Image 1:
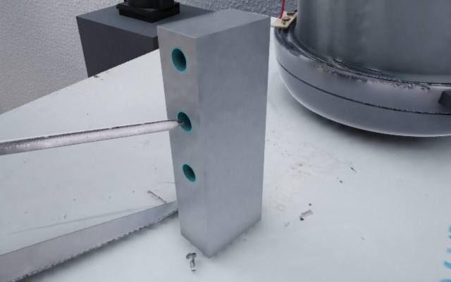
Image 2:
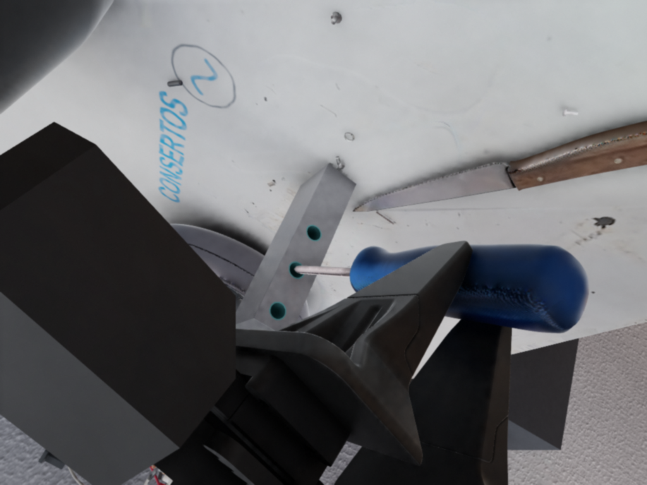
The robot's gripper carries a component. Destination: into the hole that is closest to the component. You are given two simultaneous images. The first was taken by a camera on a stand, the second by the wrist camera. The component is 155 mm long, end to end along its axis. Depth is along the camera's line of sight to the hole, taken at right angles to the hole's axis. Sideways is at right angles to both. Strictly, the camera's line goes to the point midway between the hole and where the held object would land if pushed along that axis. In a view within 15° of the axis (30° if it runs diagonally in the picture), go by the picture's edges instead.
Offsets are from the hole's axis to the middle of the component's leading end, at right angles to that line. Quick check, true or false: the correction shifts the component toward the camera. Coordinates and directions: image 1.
False
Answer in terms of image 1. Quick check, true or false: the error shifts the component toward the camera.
True
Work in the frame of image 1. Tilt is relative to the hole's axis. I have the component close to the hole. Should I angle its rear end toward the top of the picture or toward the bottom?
Bottom
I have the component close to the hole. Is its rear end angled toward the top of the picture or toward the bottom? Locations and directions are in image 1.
Top
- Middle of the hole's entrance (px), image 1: (184, 121)
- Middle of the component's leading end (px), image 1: (183, 122)
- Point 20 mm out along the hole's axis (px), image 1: (141, 141)
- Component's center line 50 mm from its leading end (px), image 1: (43, 141)
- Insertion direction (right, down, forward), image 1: [0.72, -0.38, 0.58]
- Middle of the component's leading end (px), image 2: (294, 269)
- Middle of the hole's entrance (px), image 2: (296, 270)
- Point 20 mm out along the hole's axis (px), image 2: (314, 261)
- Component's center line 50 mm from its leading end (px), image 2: (345, 273)
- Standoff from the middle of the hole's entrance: 2.1 mm
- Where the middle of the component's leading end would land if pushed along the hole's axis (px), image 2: (292, 270)
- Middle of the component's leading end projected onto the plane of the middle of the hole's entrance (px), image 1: (187, 121)
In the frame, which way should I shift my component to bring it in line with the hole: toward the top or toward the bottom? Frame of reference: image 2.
bottom
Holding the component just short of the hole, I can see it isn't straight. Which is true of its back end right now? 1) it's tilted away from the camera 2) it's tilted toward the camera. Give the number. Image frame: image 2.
2
